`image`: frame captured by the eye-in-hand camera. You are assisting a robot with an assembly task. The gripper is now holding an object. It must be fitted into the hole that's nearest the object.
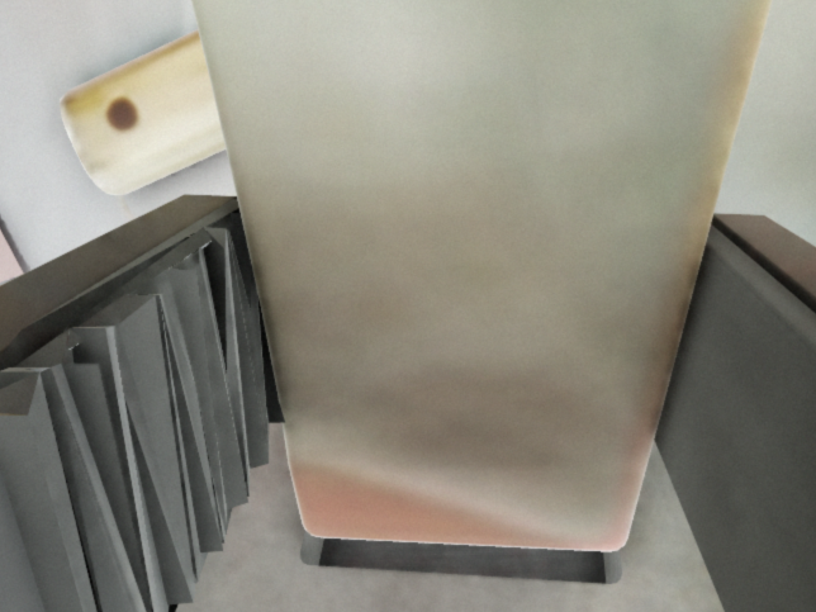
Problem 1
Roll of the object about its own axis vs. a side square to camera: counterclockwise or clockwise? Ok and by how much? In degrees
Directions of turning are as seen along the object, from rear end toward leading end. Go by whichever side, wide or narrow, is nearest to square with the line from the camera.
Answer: Clockwise, 3 degrees
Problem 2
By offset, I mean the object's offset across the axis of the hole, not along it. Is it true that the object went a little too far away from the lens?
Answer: Yes
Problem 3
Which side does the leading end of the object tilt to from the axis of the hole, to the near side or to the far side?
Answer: Near side
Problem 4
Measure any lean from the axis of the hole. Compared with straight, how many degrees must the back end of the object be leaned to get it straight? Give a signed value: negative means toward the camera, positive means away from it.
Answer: -4°
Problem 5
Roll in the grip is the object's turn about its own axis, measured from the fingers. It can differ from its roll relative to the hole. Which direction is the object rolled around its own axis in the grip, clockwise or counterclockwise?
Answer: Clockwise
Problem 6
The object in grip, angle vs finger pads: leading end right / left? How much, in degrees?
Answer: 0 degrees
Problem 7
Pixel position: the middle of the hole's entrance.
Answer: (462,519)
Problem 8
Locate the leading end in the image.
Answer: (464,500)
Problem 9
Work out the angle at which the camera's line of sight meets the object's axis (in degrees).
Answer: 38 degrees
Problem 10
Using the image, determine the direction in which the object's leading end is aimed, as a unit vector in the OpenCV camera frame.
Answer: [-0.02, 0.78, 0.63]
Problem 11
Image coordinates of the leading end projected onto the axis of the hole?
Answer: (462,509)
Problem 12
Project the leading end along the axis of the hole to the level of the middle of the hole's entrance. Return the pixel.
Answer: (464,510)
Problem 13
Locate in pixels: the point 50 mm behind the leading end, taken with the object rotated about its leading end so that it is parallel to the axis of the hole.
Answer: (469,226)
